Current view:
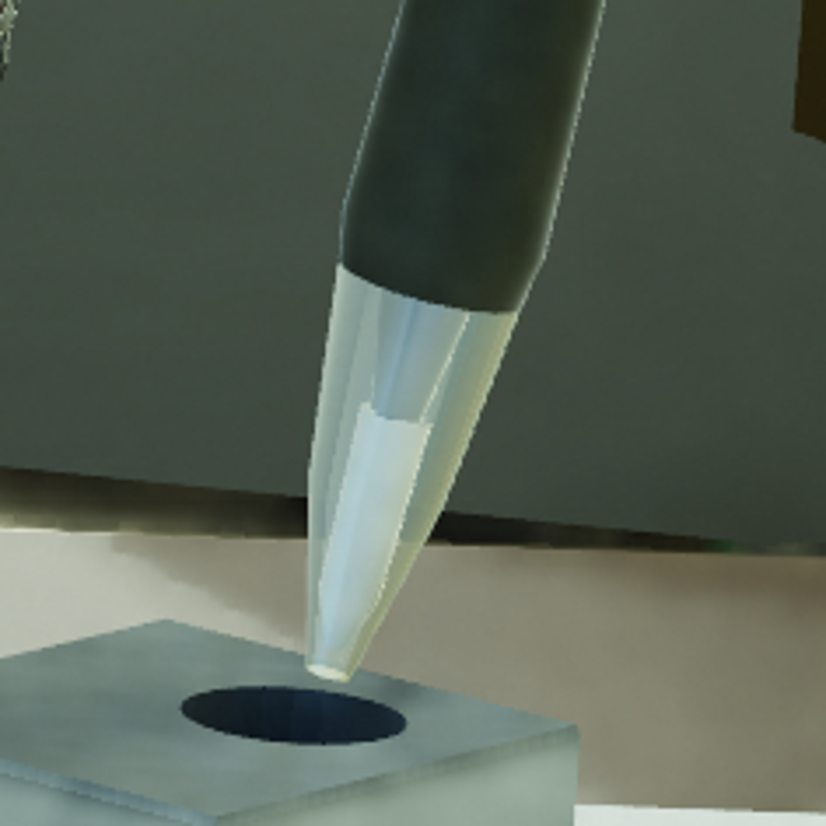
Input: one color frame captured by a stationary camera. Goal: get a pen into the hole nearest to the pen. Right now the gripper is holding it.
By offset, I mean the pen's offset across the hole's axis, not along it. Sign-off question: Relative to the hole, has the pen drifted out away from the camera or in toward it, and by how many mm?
Out away from the camera, 2 mm

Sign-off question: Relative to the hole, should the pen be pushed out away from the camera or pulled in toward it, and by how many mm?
In toward the camera, 2 mm

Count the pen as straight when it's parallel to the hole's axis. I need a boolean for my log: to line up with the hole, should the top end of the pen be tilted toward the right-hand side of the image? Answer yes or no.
no

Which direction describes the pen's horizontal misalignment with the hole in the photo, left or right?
Right

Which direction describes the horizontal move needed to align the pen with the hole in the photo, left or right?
Left

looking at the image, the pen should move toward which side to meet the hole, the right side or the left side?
the left side
